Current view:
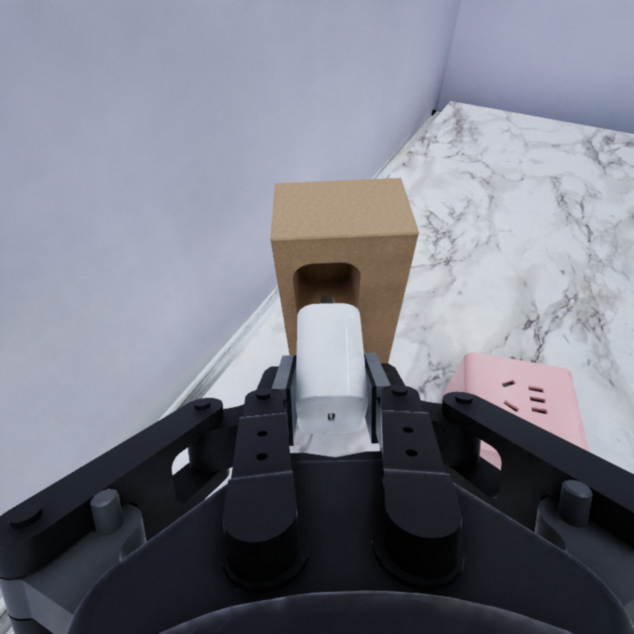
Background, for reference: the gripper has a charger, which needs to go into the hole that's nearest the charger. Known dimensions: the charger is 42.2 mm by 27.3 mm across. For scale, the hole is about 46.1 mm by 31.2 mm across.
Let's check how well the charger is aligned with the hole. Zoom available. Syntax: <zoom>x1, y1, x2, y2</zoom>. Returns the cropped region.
<zoom>190, 210, 460, 480</zoom>
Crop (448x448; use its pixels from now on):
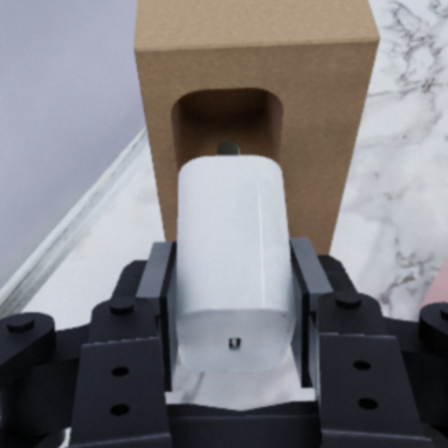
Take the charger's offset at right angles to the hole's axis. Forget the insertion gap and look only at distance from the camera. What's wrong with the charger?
Too far from the camera.
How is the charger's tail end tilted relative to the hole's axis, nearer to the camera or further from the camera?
further
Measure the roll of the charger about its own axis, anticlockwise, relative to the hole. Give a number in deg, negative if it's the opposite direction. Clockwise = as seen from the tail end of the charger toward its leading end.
-1
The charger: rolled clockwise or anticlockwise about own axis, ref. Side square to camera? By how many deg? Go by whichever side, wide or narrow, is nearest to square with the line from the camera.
2° clockwise
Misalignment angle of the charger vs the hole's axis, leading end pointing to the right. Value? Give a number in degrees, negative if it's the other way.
+1
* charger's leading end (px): (227, 155)
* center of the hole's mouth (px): (227, 146)
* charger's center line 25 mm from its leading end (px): (230, 227)
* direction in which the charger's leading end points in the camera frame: [-0.01, -0.81, 0.58]
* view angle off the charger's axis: 52°
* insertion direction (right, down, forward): [-0.03, -0.78, 0.63]
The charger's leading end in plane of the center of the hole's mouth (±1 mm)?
yes
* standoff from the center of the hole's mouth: 0.7 mm
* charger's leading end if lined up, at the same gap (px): (227, 148)
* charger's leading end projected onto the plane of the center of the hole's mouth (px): (227, 153)
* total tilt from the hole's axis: 4°
